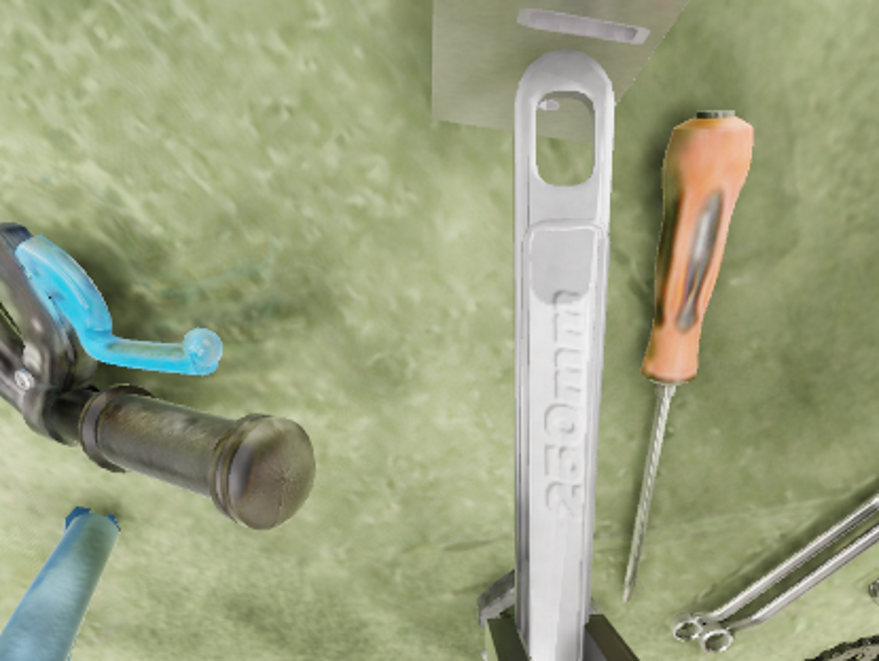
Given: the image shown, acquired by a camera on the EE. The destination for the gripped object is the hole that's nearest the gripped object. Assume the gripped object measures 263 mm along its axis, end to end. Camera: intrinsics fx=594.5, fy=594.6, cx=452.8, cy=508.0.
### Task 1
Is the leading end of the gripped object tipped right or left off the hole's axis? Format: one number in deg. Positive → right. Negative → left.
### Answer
-7
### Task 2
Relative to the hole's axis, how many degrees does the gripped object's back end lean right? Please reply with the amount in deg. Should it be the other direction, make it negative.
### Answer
+7
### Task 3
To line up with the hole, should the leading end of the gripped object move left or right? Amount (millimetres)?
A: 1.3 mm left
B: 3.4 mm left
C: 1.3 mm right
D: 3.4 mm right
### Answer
D
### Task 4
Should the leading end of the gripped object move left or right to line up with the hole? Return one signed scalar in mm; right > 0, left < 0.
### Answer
+3.4
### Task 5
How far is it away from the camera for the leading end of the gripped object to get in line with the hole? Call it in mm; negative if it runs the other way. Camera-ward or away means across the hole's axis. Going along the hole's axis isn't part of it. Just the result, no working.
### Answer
-3.0
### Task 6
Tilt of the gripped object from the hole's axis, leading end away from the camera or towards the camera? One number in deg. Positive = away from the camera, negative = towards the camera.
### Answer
+3
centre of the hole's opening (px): (582, 26)
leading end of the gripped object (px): (564, 52)
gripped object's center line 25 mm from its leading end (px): (561, 163)
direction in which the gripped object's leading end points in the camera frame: [0.00, -0.99, -0.14]
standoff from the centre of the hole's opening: 4.2 mm
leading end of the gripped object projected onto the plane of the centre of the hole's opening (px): (567, 33)
